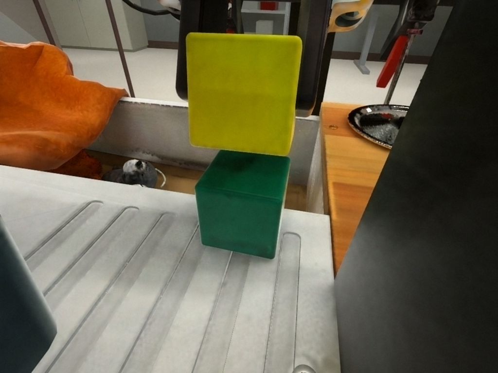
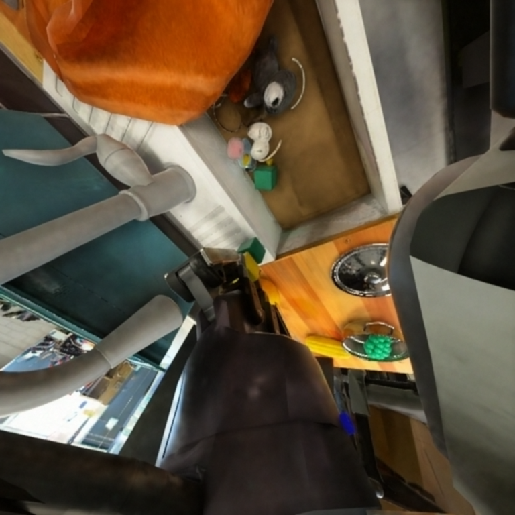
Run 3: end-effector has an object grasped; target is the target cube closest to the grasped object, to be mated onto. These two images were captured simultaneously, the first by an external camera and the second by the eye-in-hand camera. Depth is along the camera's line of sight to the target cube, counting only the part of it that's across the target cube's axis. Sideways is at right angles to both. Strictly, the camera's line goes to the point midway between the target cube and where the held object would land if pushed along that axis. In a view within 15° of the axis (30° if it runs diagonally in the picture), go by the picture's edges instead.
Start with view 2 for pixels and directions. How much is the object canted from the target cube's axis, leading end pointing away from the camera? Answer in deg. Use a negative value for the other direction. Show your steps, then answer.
Leading end at [245, 263]
10 mm back along its center line: [244, 268]
If it were straight, that would be at [242, 268]
The difference has a component of 1.1 px nearer to the camera
At about 0.5 px/mm, that's 1.1 / 0.5 = 2.2 mm
Its tail end leans asin(2.2 / 10) = 13° that way, so its leading end points further from the camera
So: 13

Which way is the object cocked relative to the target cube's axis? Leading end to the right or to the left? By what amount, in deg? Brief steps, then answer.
Leading end at [245, 263]
10 mm back along its center line: [244, 268]
If it were straight, that would be at [242, 268]
The difference has a component of 0.9 px to the right
At about 0.76 px/mm, that's 0.9 / 0.76 = 1.2 mm
Its tail end leans asin(1.2 / 10) = 7° that way, so its leading end points to the left
So: 7° left
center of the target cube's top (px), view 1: [247, 169]
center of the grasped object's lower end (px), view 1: [247, 142]
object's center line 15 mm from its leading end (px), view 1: [250, 94]
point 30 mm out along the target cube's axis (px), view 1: [249, 82]
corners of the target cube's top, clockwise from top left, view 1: [221, 145], [292, 155], [282, 201], [192, 186]
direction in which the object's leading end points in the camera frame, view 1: [-0.06, 0.93, 0.37]
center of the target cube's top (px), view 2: [247, 258]
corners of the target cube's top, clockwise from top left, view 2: [234, 254], [249, 247], [261, 263], [246, 268]
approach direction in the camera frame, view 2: [0.28, -0.63, 0.72]
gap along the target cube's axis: 10.8 mm
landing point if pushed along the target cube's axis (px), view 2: [247, 258]
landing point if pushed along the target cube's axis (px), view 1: [246, 169]

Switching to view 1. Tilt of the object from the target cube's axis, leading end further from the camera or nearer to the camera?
nearer

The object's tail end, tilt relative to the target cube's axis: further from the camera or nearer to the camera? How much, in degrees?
15° further
